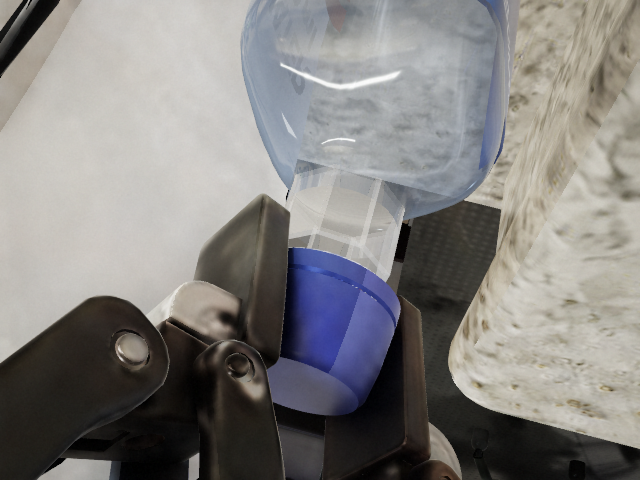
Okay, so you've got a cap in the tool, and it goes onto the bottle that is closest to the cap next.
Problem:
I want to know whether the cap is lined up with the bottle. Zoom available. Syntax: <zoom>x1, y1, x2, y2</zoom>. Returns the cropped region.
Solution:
<zoom>200, 190, 470, 460</zoom>
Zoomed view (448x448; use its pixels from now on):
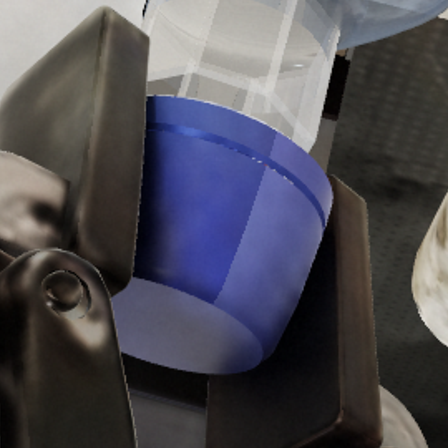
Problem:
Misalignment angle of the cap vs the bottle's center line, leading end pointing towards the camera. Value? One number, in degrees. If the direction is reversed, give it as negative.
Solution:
3
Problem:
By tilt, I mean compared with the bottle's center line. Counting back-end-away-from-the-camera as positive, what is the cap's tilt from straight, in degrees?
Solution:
3 degrees
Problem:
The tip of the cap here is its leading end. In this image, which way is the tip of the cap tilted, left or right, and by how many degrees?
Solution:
Right, 2 degrees
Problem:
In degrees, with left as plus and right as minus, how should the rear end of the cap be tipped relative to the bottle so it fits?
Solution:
-2°
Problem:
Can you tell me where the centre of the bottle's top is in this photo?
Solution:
[211, 130]
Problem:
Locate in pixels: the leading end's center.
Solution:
[206, 164]
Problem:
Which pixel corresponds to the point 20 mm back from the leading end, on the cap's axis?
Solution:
[158, 313]
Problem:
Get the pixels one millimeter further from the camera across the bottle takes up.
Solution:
4.3
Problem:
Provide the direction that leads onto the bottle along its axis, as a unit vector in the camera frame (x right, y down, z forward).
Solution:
[0.24, -0.79, 0.56]
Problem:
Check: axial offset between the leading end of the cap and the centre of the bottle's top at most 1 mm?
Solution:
No
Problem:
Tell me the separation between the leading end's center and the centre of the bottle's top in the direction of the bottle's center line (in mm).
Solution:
5 mm
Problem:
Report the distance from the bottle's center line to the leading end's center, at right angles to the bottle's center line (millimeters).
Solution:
1 mm
